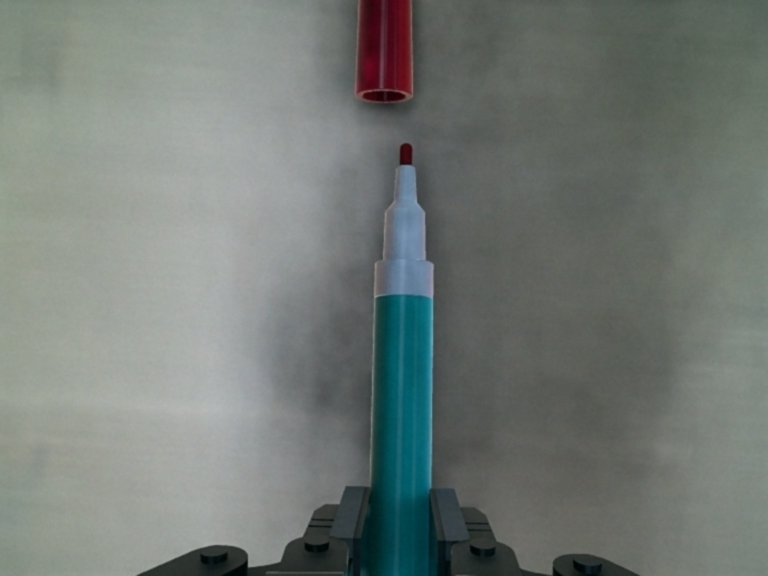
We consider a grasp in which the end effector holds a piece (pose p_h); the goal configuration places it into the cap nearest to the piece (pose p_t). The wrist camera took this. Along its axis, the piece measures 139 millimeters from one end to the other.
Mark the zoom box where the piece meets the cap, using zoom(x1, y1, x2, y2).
zoom(310, 20, 540, 250)
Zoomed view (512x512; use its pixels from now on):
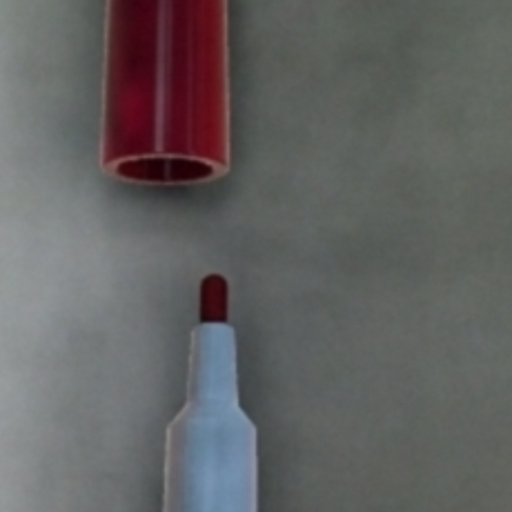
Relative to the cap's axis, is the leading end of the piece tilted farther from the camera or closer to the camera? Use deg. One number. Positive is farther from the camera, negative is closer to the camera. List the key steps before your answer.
If it were straight, the piece would be seen about 81° from end-on
It's seen about 69° from end-on
Its back end leans 81 - 69 = 12° closer to the camera, so its leading end points farther from the camera
So: 12
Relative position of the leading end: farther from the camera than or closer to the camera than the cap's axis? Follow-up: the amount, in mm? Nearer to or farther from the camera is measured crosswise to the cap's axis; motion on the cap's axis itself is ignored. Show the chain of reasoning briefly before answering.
Leading end at (214, 275), cap at (164, 170)
Gap along the axis ≈ 14.5 mm
Pushed straight in, it lands at (215, 158)
Its miss has a component of 11.9 px closer to the camera
Scale that way ≈ 1.95 px/mm
Offset = 11.9 / 1.95 = 6.1 mm
So: Closer, 6.1 mm
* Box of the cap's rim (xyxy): [117, 158, 212, 181]
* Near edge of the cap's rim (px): (164, 157)
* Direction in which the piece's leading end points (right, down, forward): [0.02, -0.99, 0.14]
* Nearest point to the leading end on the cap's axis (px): (163, 282)
